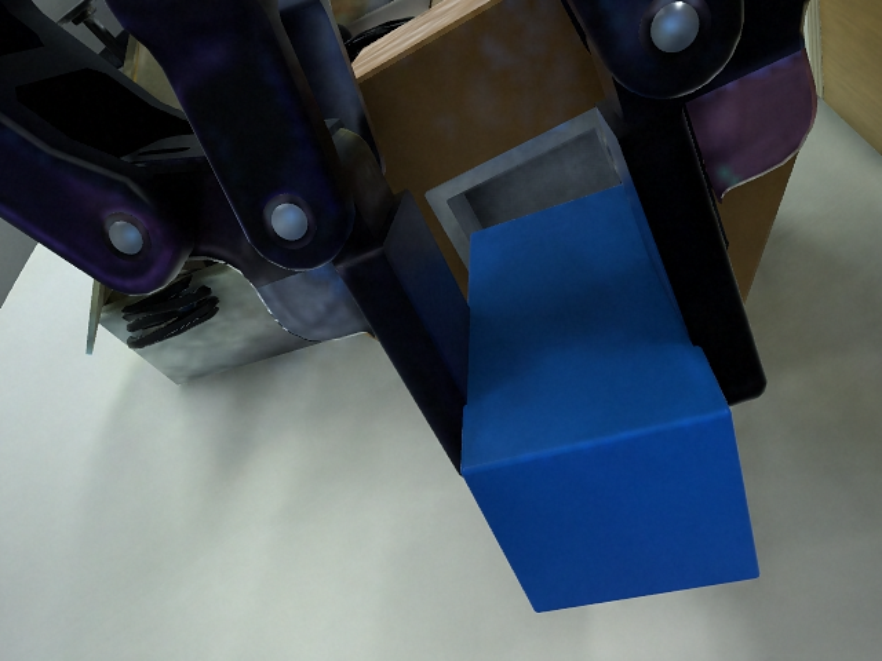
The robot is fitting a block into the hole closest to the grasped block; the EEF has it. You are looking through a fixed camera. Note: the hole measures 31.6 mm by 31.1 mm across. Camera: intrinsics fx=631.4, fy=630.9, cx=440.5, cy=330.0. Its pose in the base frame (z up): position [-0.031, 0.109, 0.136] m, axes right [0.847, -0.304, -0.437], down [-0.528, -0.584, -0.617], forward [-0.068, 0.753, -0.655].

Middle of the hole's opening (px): [551, 232]
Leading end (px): [565, 274]
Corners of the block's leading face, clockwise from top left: [469, 232], [625, 181], [656, 313], [516, 351]
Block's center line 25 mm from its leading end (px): [581, 351]
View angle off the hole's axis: 26°
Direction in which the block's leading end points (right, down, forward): [0.06, -0.58, 0.81]
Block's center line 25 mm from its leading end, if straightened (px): [584, 349]
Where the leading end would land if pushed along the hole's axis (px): [562, 258]
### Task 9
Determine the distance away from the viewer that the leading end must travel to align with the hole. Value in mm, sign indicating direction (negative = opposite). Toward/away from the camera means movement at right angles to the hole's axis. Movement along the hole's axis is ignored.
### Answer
-6.3
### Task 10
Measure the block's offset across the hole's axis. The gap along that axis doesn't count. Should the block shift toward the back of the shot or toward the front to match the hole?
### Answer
Toward the front
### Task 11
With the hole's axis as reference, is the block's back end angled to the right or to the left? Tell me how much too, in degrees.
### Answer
1° left
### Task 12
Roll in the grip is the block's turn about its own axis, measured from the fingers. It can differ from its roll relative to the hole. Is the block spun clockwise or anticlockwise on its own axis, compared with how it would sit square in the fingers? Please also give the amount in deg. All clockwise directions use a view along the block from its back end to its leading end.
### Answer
5° clockwise
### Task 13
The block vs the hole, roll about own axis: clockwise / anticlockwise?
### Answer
Clockwise
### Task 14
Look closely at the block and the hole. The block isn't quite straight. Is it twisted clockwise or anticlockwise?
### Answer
clockwise
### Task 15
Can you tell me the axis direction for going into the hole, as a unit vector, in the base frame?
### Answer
[0.28, 0.94, -0.21]
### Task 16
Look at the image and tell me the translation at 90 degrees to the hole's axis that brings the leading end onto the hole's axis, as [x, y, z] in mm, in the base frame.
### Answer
[0.5, 1.3, 6.2]
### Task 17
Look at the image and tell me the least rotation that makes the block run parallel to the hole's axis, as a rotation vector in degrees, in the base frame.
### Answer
[0, 0, 1]
